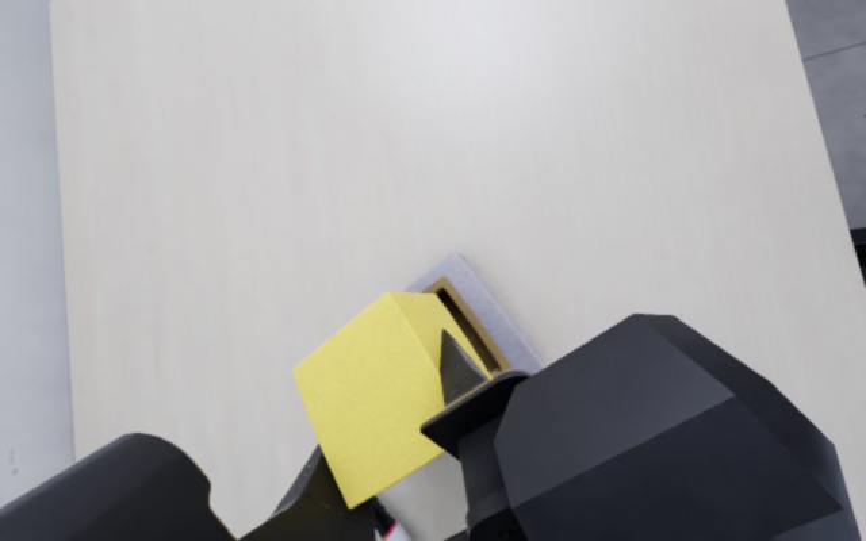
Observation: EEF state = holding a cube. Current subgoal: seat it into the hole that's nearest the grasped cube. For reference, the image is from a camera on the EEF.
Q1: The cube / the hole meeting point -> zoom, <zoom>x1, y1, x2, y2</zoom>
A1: <zoom>310, 220, 560, 470</zoom>
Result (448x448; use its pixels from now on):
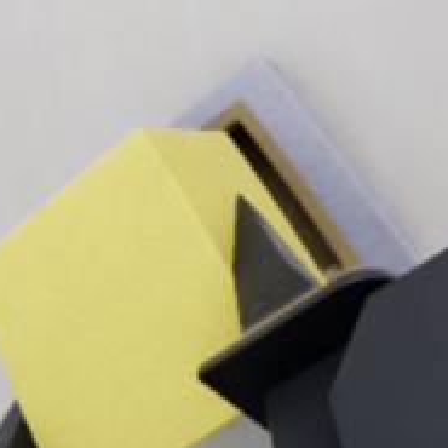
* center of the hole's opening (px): (220, 242)
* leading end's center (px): (204, 262)
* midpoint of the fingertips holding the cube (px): (161, 268)
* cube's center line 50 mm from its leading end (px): (127, 308)
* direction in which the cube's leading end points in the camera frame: [0.33, 0.09, 0.94]
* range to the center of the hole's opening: 19.2 cm
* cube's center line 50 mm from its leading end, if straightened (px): (140, 322)
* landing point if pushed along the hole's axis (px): (216, 250)
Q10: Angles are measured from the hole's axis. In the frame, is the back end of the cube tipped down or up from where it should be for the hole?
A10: up
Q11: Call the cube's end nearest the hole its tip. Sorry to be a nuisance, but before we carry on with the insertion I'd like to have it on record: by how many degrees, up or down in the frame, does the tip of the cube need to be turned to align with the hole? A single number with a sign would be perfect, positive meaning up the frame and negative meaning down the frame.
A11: +3°
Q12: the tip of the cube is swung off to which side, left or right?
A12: right
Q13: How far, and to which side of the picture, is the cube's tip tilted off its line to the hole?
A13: 4° to the right
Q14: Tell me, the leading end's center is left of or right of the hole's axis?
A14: left
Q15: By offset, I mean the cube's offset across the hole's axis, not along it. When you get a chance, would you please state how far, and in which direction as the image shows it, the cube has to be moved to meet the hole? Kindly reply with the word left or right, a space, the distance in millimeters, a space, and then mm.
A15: right 1.3 mm
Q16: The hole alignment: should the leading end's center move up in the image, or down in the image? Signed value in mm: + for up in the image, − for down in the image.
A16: 2.8
